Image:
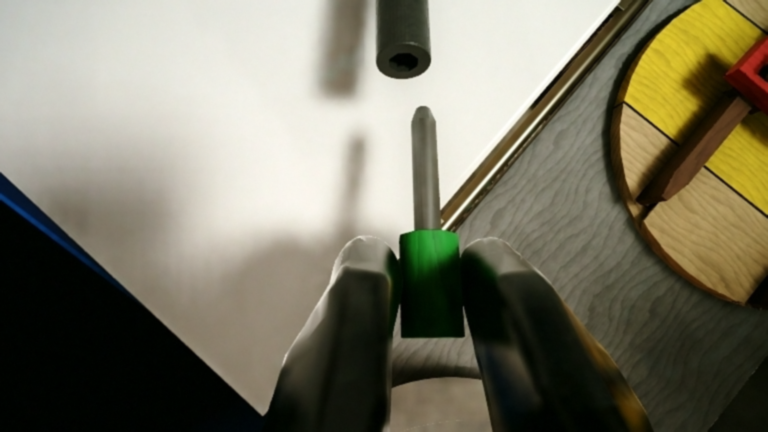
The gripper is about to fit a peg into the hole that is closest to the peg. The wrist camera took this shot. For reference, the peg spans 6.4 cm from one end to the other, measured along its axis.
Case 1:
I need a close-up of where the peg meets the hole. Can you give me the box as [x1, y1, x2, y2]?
[330, 30, 530, 230]
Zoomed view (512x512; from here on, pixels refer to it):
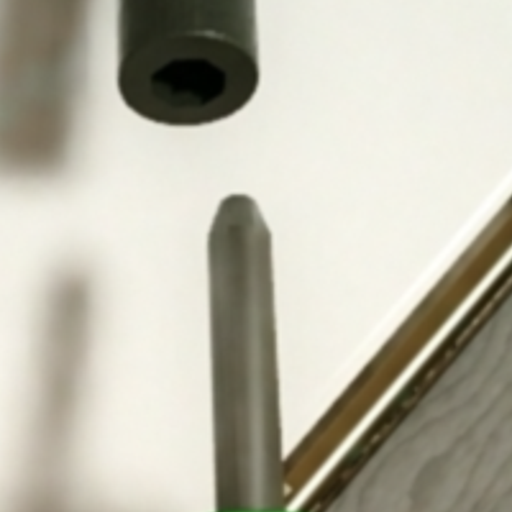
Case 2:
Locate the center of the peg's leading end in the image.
[237, 202]
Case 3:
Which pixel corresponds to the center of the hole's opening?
[188, 83]
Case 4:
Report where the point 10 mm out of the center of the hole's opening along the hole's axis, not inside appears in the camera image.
[190, 163]
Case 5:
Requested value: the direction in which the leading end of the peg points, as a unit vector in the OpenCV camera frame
[-0.01, -0.95, 0.30]
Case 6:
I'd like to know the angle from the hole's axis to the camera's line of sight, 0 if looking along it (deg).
53°
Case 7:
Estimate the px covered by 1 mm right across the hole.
9.1
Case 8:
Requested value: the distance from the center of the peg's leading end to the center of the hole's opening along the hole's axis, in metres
0.010 m
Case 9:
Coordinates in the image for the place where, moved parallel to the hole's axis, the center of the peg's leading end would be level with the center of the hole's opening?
[233, 123]
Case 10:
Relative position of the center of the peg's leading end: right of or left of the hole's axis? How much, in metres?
Right, 0.005 m
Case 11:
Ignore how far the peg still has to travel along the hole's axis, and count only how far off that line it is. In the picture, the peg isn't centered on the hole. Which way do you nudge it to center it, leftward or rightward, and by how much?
Leftward, 5 mm
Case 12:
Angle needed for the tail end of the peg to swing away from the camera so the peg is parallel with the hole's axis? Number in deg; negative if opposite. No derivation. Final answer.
1
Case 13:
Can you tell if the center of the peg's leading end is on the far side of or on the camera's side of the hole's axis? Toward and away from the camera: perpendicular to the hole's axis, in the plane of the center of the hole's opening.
Far side
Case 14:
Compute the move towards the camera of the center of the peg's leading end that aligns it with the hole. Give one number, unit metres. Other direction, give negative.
0.008
